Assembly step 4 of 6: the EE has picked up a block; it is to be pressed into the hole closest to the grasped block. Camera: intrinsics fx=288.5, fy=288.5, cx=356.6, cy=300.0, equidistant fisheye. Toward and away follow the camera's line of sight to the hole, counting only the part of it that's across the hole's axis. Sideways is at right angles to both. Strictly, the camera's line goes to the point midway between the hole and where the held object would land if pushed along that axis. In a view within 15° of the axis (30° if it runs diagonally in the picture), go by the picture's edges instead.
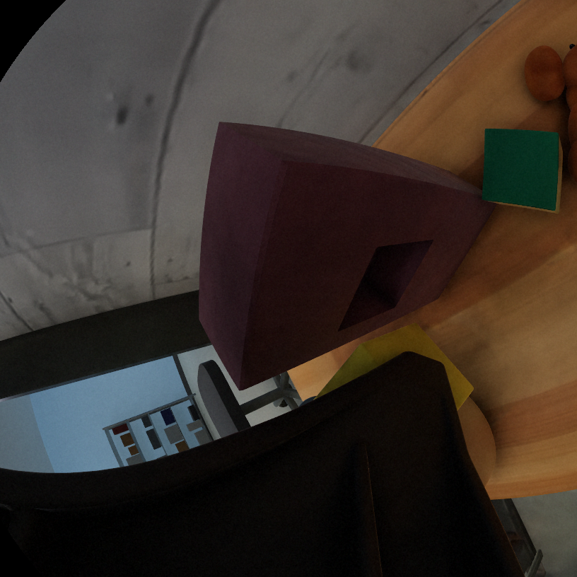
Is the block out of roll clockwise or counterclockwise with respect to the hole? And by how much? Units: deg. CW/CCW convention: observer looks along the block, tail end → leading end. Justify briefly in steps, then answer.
Across its leading end, its midline runs from (342, 386) to (392, 330)
Matched to the hole, that would run from (346, 384) to (387, 332)
So it's rolled about 8° clockwise
Answer: 8° clockwise

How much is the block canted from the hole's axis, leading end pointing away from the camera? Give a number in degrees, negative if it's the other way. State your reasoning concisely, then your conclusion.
If it were straight, the block would be seen about 75° from end-on
It's seen about 78° from end-on
Its tail end leans 78 - 75 = 3° farther from the camera, so its leading end points closer to the camera
Answer: -3

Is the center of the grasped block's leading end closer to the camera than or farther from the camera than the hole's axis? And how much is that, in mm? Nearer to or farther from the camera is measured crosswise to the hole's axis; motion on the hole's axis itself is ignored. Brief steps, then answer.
Leading end at (364, 361), hole at (388, 283)
Gap along the axis ≈ 13.4 mm
Pushed straight in, it lands at (337, 331)
Its miss has a component of 2.6 px closer to the camera
Scale that way ≈ 1.19 px/mm
Offset = 2.6 / 1.19 = 2.2 mm
Answer: 2.2 mm closer

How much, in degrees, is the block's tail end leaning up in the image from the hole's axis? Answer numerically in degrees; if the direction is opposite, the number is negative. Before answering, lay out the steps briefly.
Leading end at (364, 361)
10 mm back along its center line: (385, 387)
If it were straight, that would be at (387, 385)
The difference has a component of 2.7 px down in the image
At about 3.34 px/mm, that's 2.7 / 3.34 = 0.8 mm
Its tail end leans asin(0.8 / 10) = 5° that way, so its leading end points up in the image
Answer: -5

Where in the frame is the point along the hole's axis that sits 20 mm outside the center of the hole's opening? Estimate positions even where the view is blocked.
(432, 324)

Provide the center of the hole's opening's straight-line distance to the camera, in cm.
9.5 cm

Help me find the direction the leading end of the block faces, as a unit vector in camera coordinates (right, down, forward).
[-0.60, -0.70, 0.38]
